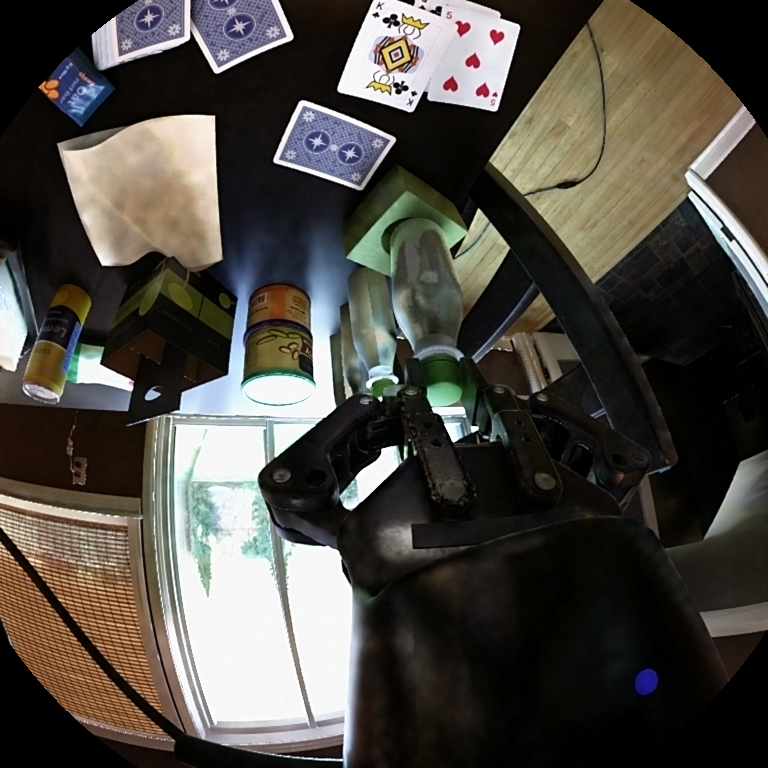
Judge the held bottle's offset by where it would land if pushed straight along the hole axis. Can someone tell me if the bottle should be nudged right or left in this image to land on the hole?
It should be nudged left.

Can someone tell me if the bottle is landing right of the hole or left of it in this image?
It's landing right of it.

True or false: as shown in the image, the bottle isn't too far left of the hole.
True

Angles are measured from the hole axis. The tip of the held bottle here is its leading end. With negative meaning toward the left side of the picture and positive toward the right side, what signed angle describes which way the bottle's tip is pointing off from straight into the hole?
+4.4°

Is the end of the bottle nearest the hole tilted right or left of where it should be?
right

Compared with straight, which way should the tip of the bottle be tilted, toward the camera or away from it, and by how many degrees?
Toward the camera, 13.6°

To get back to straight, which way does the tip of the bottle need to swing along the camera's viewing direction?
Toward the camera

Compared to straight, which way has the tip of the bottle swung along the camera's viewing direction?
Away from the camera
